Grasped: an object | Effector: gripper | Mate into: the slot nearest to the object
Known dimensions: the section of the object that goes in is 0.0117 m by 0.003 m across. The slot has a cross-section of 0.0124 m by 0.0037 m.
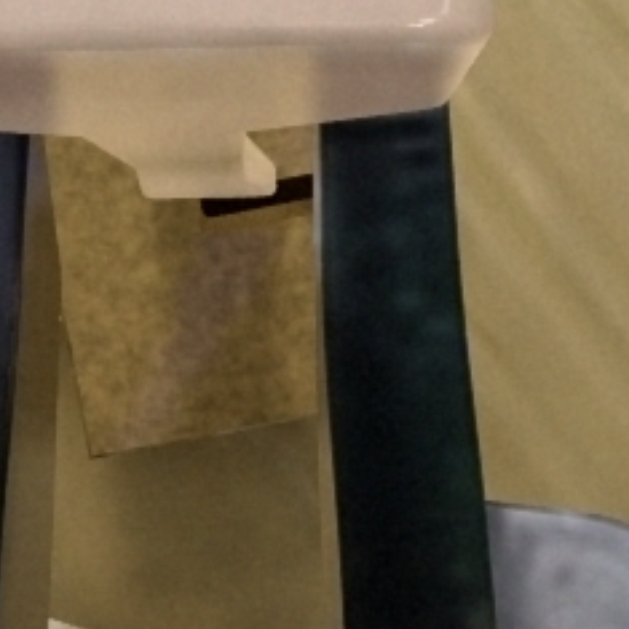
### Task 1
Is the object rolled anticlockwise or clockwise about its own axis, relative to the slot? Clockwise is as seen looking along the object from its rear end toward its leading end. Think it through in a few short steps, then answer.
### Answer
Across its leading end, its midline runs from x=147, y=182 to x=270, y=179
Matched to the slot, that would run from x=148, y=192 to x=269, y=169
So it's rolled about 10° clockwise
=> clockwise
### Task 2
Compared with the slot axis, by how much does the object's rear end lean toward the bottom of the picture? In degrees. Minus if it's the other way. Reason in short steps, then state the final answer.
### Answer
Leading end at x=209, y=180
50 mm back along its center line: x=193, y=155
If it were straight, that would be at x=204, y=235
The difference has a component of 79.9 px toward the top of the picture
At about 14.84 px/mm, that's 79.9 / 14.84 = 5.4 mm
Its rear end leans asin(5.4 / 50) = 6° that way, so its leading end points toward the bottom of the picture
=> -6
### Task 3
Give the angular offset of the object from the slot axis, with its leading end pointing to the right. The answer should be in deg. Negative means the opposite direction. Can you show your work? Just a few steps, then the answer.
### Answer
Leading end at x=209, y=180
50 mm back along its center line: x=193, y=155
If it were straight, that would be at x=204, y=235
The difference has a component of 11.2 px to the left
At about 14.85 px/mm, that's 11.2 / 14.85 = 0.8 mm
Its rear end leans asin(0.8 / 50) = 1° that way, so its leading end points to the right
=> 1
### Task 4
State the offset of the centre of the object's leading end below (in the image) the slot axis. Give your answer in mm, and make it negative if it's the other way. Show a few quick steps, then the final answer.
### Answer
Leading end at x=209, y=180, slot at x=265, y=203
Gap along the axis ≈ 4.4 mm
Pushed straight in, it lands at x=209, y=177
Its miss has a component of 25.7 px toward the top of the picture
Scale that way ≈ 11.11 px/mm
Offset = 25.7 / 11.11 = 2.3 mm
=> -2.3
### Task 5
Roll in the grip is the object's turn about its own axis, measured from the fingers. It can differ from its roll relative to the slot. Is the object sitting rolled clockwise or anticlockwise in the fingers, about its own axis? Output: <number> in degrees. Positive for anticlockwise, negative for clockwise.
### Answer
1
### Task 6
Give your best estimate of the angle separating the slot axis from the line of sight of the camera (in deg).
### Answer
5°
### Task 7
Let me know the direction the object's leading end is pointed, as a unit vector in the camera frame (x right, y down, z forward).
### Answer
[0.04, 0.10, 0.99]
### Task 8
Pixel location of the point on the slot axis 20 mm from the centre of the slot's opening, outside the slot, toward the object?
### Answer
x=269, y=223
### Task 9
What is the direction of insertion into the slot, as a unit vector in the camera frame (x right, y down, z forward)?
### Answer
[0.03, -0.01, 1.00]
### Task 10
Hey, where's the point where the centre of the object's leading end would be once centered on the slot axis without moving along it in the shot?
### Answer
x=266, y=207
